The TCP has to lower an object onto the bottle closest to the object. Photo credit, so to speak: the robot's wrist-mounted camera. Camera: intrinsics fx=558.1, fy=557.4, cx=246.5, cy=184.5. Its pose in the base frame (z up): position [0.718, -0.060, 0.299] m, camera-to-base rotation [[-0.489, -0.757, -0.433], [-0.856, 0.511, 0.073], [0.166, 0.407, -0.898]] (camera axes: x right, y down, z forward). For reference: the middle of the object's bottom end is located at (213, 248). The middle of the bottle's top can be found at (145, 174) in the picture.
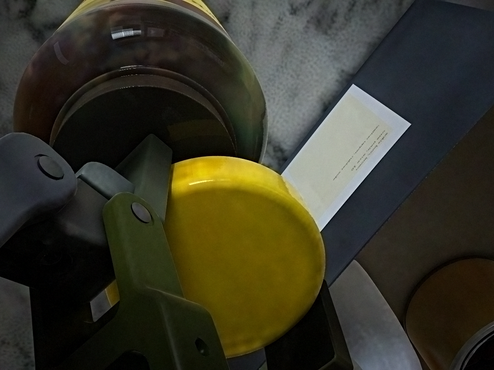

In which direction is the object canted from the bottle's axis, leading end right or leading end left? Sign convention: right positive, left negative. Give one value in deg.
1
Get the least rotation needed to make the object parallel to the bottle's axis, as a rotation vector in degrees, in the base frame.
[2, 1, 0]
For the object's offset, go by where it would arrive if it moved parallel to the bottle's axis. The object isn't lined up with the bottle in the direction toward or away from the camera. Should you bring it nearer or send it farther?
Nearer
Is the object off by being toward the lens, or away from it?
Away from the lens, 21.4 mm.
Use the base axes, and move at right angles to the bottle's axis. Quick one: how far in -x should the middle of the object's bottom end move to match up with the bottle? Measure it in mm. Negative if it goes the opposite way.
-26.1
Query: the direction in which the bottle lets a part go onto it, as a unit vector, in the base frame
[0.00, 0.00, -1.00]
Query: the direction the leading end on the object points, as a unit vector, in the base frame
[0.02, -0.03, -1.00]
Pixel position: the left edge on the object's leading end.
(109, 261)
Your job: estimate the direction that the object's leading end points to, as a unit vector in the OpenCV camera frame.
[-0.14, -0.44, 0.89]
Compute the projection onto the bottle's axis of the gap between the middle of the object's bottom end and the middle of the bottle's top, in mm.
7.4 mm
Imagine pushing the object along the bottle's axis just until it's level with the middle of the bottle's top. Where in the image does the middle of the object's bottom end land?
(210, 235)
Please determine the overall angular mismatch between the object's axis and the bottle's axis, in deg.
2°
